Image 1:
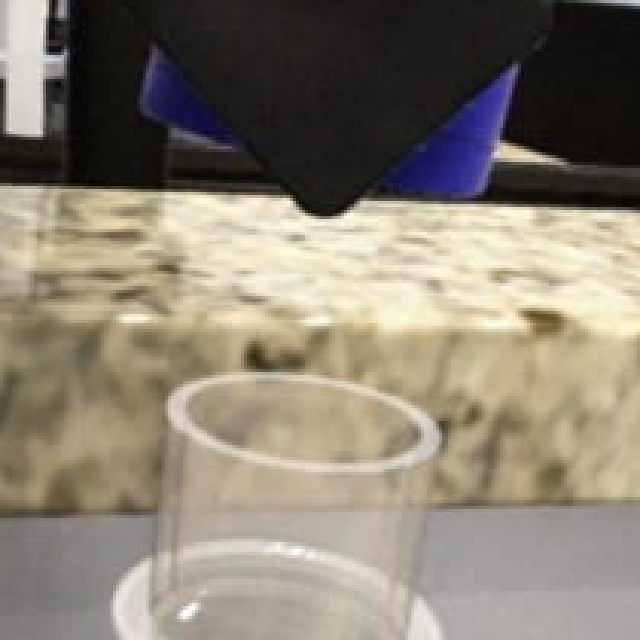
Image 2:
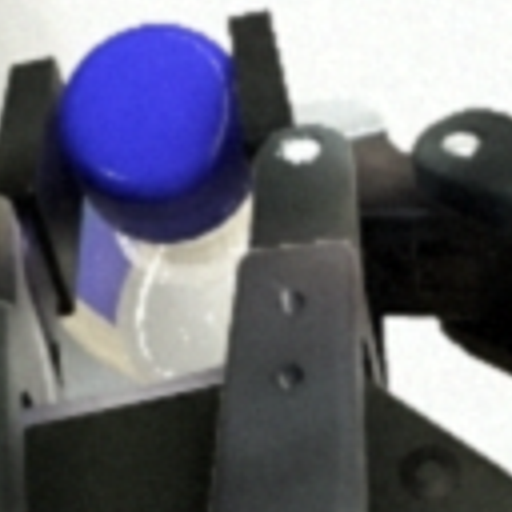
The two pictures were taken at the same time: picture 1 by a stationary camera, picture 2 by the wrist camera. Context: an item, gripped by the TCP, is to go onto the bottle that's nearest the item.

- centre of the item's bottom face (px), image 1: [310, 149]
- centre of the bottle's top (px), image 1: [302, 417]
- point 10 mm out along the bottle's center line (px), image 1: [316, 313]
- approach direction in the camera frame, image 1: [-0.09, 0.94, 0.34]
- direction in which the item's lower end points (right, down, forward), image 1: [-0.23, 0.92, 0.31]
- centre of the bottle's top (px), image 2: [182, 174]
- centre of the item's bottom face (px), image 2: [171, 152]
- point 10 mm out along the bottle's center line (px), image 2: [177, 160]
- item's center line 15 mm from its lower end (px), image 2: [154, 114]
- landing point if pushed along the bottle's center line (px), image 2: [184, 187]
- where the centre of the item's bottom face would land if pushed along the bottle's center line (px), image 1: [278, 414]

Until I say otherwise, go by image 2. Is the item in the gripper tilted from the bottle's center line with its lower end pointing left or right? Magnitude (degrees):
right, 4.2 degrees

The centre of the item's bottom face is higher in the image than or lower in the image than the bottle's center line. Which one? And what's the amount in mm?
lower, 2 mm

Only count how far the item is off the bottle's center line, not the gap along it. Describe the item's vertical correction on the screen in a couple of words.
Move it up

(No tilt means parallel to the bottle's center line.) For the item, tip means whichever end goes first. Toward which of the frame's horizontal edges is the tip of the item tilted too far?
Toward the bottom edge
